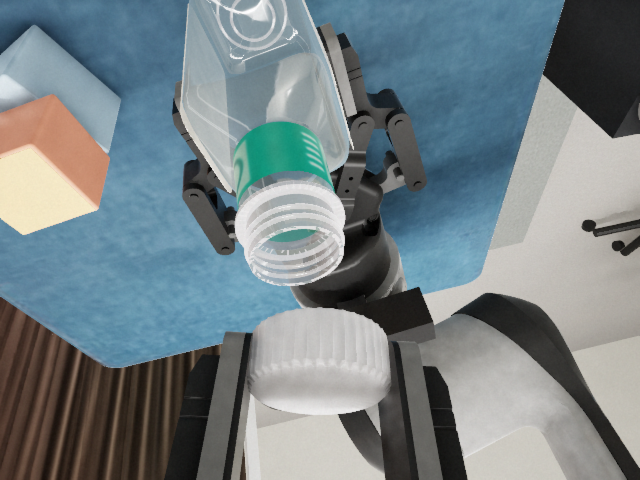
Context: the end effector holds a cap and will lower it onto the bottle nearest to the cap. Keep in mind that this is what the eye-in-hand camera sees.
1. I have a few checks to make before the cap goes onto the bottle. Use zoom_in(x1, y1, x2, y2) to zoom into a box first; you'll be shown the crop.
zoom_in(140, 150, 420, 430)
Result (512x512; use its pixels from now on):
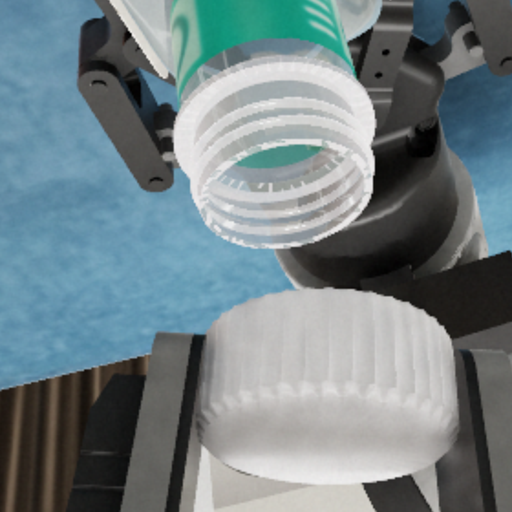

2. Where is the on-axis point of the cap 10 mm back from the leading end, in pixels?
x=326, y=416

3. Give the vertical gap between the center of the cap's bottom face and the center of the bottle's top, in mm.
29.0

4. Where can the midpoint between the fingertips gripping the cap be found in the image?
x=327, y=406

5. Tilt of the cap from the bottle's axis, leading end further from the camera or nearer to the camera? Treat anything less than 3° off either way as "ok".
ok

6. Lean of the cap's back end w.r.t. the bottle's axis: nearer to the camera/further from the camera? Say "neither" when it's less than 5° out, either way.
neither

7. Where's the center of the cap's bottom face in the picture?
x=327, y=350

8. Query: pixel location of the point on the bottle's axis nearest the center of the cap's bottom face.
x=317, y=351

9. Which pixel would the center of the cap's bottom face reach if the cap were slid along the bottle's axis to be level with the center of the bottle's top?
x=296, y=198

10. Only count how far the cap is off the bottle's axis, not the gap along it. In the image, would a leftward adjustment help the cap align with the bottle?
Yes

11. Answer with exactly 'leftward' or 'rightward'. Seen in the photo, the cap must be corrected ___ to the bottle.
leftward

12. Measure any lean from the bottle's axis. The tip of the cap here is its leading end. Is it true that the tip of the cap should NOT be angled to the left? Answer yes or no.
no

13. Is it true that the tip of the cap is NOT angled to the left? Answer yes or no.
yes

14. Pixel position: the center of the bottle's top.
x=287, y=198

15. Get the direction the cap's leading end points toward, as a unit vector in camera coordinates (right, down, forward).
[0.01, -0.76, 0.65]

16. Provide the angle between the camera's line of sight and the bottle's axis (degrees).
53
